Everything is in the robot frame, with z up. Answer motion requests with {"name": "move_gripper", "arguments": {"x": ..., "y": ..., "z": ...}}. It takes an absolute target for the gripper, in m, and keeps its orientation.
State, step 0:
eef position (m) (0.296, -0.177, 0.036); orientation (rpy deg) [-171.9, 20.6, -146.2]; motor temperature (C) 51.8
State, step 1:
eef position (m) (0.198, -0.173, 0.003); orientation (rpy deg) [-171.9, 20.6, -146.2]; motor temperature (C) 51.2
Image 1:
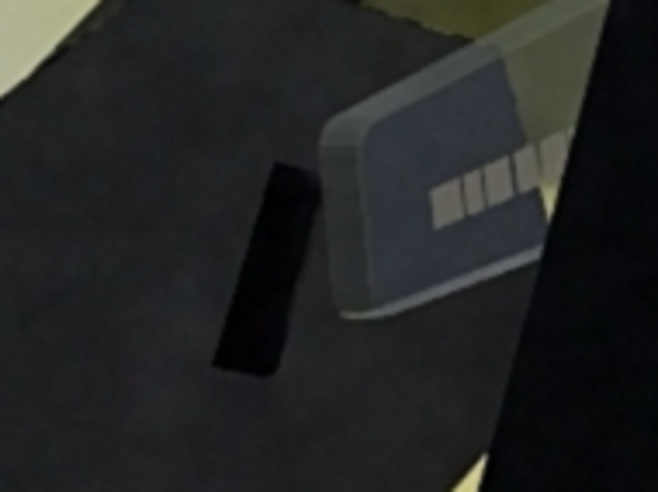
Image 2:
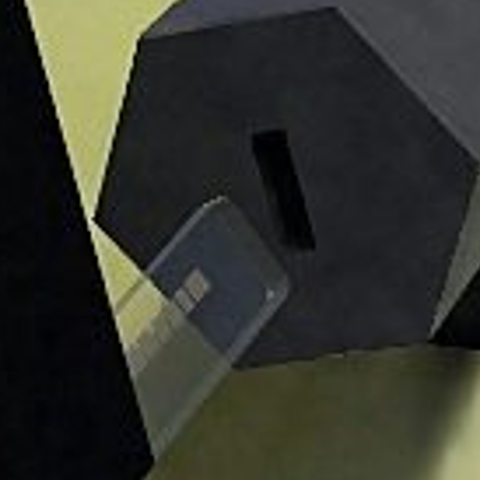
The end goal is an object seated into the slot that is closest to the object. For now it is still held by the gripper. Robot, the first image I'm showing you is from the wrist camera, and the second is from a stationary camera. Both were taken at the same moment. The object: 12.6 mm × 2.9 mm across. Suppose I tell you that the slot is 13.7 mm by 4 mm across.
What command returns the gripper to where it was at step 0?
{"name": "move_gripper", "arguments": {"x": 0.296, "y": -0.177, "z": 0.036}}
